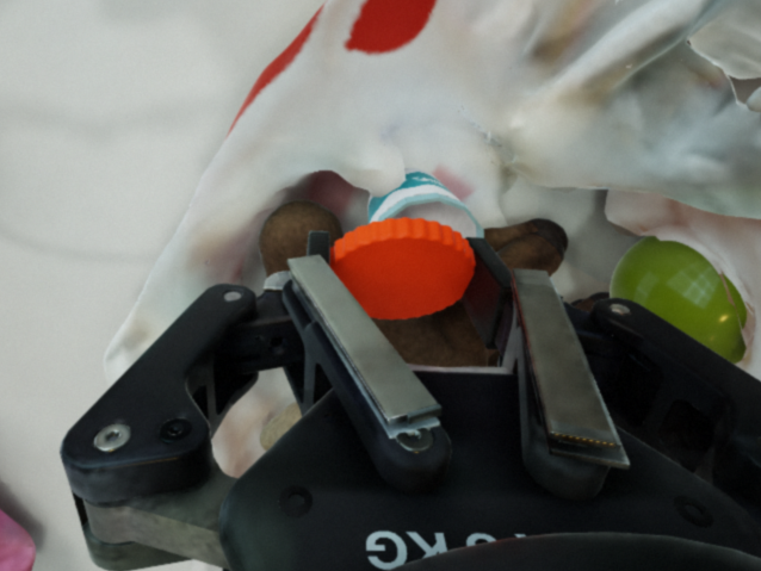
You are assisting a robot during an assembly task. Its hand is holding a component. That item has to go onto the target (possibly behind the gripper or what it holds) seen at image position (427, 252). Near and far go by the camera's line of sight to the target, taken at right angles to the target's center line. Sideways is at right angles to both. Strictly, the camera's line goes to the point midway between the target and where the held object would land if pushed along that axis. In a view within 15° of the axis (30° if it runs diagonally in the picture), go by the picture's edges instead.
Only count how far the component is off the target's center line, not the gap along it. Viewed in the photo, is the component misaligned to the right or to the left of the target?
Left
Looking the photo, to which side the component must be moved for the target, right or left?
Right
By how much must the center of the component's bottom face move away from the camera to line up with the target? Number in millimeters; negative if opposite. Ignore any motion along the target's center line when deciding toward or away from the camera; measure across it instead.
11
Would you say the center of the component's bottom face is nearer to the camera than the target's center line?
Yes
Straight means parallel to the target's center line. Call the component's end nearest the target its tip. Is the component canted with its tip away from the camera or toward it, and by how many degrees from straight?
Tip toward the camera, 23°
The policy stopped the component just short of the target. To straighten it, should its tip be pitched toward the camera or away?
Its tip should be pitched away from the camera.
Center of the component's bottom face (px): (397, 265)
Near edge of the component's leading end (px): (371, 220)
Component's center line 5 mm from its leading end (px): (398, 276)
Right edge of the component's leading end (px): (472, 250)
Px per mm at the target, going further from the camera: 2.2
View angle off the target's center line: 30 deg
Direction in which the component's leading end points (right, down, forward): [0.01, -0.79, 0.61]
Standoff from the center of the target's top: 20 mm
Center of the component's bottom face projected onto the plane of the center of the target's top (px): (389, 240)
